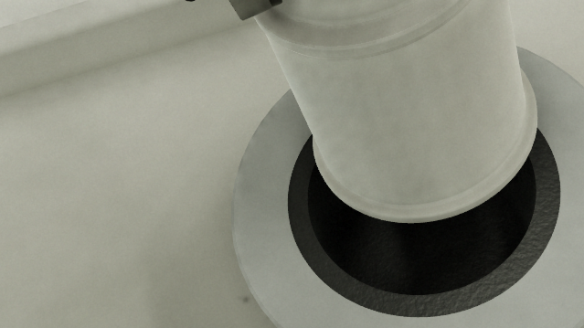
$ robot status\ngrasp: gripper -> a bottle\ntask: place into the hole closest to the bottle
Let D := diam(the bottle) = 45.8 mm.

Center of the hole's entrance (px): [416, 188]
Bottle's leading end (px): [420, 127]
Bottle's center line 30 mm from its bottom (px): [390, 32]
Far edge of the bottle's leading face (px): [406, 46]
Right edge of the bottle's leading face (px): [534, 100]
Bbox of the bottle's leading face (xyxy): [315, 41, 537, 224]
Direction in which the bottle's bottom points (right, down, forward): [0.37, 0.48, 0.79]
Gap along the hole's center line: 0.0079 m
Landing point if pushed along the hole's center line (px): [423, 145]
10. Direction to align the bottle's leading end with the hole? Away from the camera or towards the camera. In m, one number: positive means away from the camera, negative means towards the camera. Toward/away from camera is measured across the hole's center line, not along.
-0.0102
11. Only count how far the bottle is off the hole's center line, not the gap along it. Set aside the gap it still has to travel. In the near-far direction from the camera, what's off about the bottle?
It's too far from the camera.
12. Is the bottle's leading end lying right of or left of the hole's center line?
Right
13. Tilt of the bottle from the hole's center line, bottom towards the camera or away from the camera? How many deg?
Towards, 4.3°
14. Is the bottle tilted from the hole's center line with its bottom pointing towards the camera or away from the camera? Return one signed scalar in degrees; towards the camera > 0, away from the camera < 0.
+4.3
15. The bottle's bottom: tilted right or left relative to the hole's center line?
Right
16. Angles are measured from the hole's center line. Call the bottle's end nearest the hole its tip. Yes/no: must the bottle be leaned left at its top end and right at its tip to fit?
no
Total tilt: 6.5°
